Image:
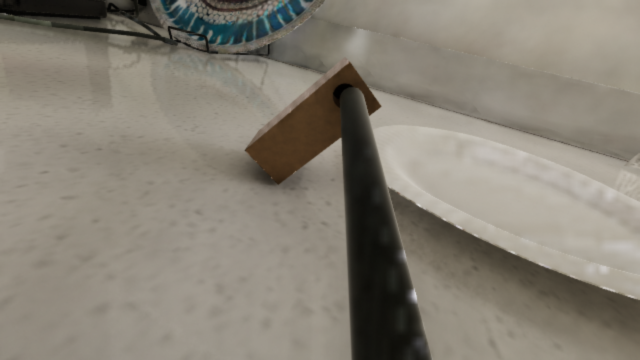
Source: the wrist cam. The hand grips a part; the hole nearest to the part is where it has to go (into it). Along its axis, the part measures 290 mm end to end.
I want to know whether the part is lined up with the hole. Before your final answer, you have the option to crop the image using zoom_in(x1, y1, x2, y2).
zoom_in(300, 50, 400, 150)
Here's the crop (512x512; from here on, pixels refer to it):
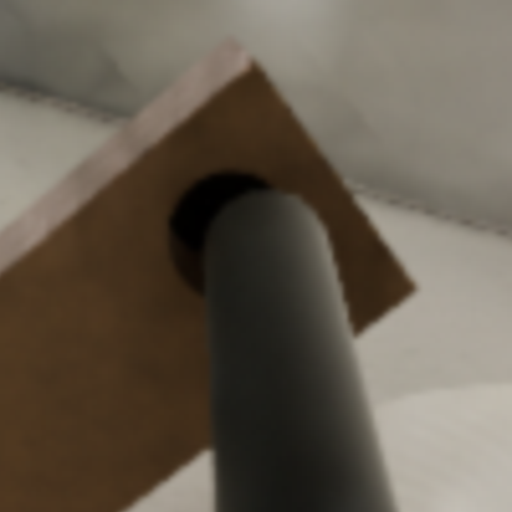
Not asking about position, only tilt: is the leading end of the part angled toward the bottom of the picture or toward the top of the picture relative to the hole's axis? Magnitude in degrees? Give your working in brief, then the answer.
Leading end at (265, 252)
30 mm back along its center line: (285, 404)
If it were straight, that would be at (306, 345)
The difference has a component of 61.0 px toward the bottom of the picture
At about 15.87 px/mm, that's 61.0 / 15.87 = 3.8 mm
Its rear end leans asin(3.8 / 30) = 7° that way, so its leading end points toward the top of the picture
Answer: 7° up
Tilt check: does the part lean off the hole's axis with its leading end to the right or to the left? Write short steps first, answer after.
Leading end at (265, 252)
30 mm back along its center line: (285, 404)
If it were straight, that would be at (306, 345)
The difference has a component of 17.5 px to the left
At about 16.13 px/mm, that's 17.5 / 16.13 = 1.1 mm
Its rear end leans asin(1.1 / 30) = 2° that way, so its leading end points to the right
Answer: right
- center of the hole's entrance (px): (231, 238)
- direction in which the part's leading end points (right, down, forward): [0.05, -0.55, 0.83]
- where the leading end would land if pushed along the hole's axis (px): (256, 230)
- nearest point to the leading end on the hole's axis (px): (239, 260)
